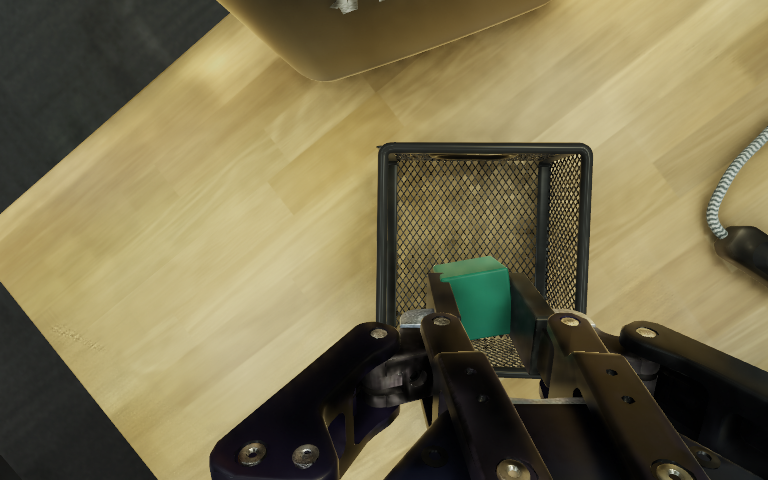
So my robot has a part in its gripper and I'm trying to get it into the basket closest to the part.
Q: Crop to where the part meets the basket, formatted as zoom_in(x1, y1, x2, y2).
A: zoom_in(270, 10, 740, 480)
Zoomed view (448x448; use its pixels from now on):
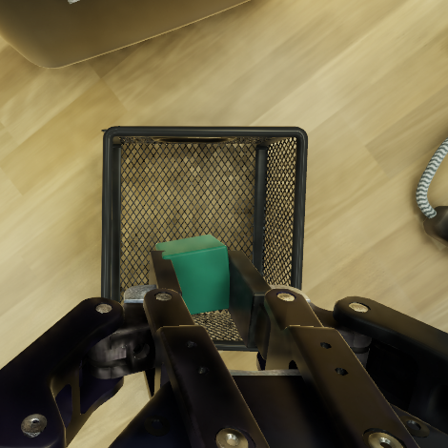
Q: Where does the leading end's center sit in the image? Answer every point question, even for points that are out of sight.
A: x=186, y=265
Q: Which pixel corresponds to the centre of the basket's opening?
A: x=200, y=240
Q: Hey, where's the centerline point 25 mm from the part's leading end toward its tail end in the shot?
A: x=198, y=283
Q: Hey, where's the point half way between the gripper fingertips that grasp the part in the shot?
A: x=195, y=271
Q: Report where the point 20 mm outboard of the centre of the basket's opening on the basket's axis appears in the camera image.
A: x=207, y=245
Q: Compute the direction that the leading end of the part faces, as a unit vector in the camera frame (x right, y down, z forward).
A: [0.01, -0.16, 0.99]
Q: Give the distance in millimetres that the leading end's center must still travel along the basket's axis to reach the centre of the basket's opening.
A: Hard to tell from nearly end-on: probably 4 to 26 mm. A side view would settle it.
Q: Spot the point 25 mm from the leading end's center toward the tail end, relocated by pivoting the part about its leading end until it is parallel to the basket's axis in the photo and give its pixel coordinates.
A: x=194, y=277
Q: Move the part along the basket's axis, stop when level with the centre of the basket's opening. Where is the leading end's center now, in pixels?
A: x=181, y=257
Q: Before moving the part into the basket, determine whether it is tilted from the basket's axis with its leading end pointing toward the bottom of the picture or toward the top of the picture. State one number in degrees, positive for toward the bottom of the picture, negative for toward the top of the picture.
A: -5
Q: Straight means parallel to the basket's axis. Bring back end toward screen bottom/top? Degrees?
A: Toward screen top, 5°
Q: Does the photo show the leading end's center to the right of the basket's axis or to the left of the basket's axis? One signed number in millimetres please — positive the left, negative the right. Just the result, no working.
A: 9.6
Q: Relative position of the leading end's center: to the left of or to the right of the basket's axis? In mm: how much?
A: left, 9.6 mm
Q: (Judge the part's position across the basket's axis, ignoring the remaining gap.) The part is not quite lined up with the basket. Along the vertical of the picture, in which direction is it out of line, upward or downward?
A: Downward
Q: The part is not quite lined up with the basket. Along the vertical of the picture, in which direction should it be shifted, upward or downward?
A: Upward
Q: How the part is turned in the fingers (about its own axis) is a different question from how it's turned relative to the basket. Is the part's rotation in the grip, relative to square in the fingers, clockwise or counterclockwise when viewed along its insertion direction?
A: Counterclockwise
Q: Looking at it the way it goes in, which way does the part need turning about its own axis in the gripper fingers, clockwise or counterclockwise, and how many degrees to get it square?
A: 9° clockwise
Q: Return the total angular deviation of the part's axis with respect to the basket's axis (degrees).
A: 6°
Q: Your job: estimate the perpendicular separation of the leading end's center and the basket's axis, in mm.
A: 13.2 mm
